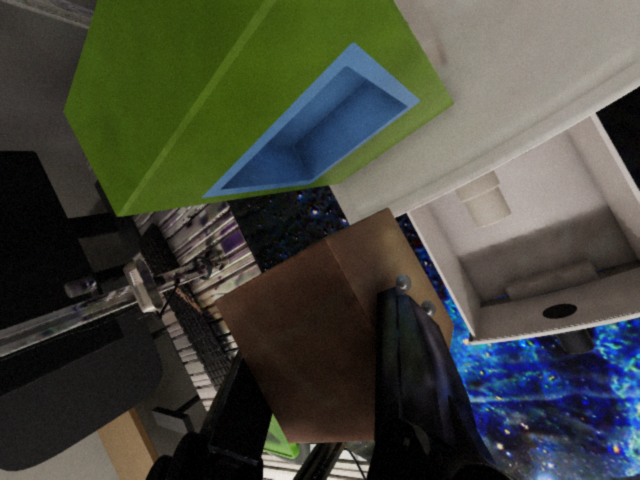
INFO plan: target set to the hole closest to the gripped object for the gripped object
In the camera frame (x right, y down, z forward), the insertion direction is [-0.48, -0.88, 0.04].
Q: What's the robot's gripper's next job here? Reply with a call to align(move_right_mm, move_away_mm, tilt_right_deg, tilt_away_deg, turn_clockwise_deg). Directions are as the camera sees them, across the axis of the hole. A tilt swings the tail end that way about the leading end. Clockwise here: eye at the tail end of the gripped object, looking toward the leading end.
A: align(24.7, -4.2, 0, 0, -1)
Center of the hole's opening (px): (322, 144)
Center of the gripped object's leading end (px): (308, 249)
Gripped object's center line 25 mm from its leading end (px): (338, 304)
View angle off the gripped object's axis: 89°
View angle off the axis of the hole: 71°
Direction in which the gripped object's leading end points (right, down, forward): [-0.48, -0.88, 0.03]
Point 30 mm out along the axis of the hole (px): (358, 211)
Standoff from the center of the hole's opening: 33.4 mm
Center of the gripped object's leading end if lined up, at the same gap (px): (363, 219)
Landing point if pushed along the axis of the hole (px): (269, 178)
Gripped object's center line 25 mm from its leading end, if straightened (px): (337, 304)
